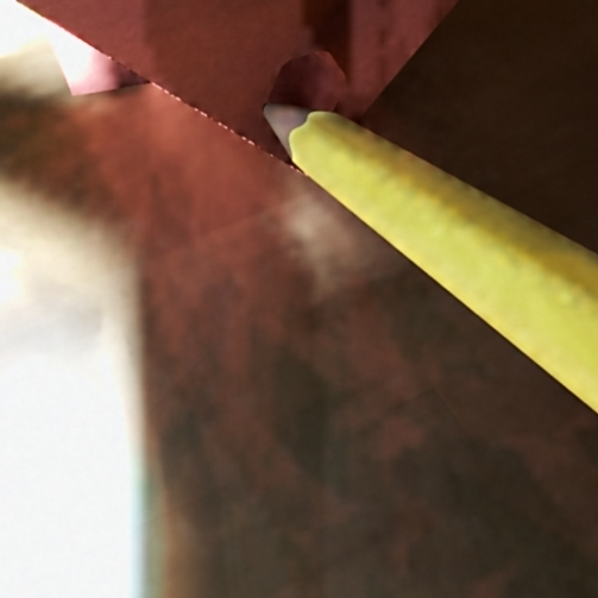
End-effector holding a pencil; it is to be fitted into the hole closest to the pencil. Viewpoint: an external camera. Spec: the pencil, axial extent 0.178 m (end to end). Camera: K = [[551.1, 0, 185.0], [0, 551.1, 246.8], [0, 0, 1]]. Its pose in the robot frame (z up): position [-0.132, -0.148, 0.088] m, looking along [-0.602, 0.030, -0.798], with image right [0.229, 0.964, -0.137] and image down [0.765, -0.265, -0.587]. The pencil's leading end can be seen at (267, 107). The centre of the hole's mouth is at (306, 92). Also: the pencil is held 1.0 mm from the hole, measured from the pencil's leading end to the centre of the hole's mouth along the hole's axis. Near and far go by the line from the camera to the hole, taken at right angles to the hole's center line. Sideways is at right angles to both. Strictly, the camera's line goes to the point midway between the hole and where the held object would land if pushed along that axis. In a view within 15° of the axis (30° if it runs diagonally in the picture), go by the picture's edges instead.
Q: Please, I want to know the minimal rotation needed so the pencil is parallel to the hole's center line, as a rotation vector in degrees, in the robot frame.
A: [0, 9, -1]
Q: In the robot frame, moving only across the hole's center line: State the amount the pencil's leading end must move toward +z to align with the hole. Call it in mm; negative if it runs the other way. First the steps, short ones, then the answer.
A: Move toward the bottom of the picture ≈ -5.1 mm, along [0.18, -0.82, -0.55]
Move further from the camera ≈ 3.8 mm, along [0.14, 0.57, -0.81]
z: -5.1 × -0.55 + 3.8 × -0.81 = -0.3 mm
Answer: -0.3
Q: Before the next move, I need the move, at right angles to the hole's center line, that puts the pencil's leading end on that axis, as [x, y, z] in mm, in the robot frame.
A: [-0.4, 6.3, -0.3]
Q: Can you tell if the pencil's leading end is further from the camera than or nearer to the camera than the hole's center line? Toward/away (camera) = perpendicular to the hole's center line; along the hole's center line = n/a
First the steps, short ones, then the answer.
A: Leading end at (267, 107), hole at (306, 92)
Gap along the axis ≈ 1.0 mm
Pushed straight in, it lands at (264, 104)
Its miss has a component of 22.3 px nearer to the camera
Scale that way ≈ 5.89 px/mm
Offset = 22.3 / 5.89 = 3.8 mm
Answer: Nearer
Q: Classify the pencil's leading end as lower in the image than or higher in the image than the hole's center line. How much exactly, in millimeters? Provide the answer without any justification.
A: Lower, 5.1 mm
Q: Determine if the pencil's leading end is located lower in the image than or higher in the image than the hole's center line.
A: Lower
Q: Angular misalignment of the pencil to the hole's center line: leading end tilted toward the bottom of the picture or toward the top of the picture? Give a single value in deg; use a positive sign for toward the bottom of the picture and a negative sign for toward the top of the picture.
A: 6
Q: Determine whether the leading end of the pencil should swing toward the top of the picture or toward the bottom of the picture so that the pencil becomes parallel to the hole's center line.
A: Up
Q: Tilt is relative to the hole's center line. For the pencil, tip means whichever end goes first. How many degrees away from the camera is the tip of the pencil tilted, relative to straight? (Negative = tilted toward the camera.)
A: 7°
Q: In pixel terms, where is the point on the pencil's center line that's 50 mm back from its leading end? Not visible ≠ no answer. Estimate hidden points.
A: (564, 310)
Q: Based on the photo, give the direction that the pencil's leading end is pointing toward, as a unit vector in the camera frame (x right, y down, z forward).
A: [-0.24, -0.47, 0.85]
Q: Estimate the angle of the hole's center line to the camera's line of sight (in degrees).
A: 35°
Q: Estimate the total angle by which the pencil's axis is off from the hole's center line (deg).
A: 9°
